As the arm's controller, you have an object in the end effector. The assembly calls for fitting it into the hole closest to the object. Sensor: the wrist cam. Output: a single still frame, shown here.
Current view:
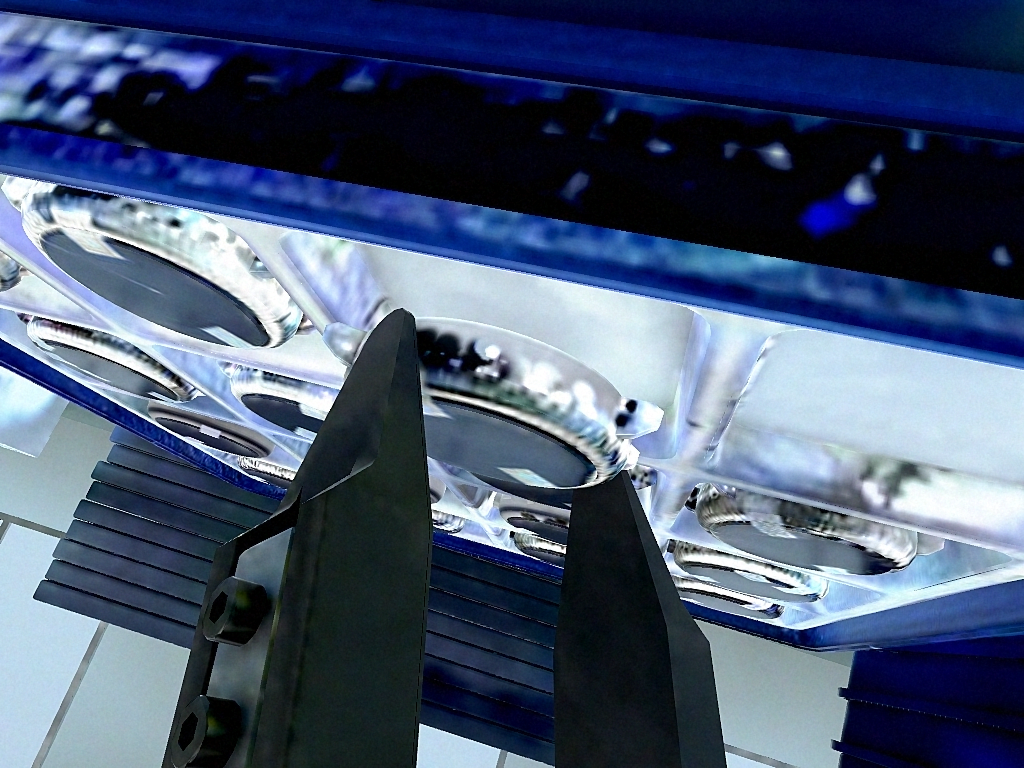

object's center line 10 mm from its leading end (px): (482, 432)
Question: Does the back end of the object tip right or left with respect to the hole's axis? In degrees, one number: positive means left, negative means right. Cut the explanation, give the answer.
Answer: -1
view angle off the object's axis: 69 deg
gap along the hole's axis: 0.8 mm
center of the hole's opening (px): (508, 367)
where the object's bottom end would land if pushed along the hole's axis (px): (501, 370)
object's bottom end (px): (499, 374)
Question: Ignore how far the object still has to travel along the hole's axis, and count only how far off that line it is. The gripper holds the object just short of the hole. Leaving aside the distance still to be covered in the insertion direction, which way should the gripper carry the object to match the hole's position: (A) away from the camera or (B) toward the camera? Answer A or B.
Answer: B
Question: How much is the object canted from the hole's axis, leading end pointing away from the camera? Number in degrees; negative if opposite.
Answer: +1
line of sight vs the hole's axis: 70 deg
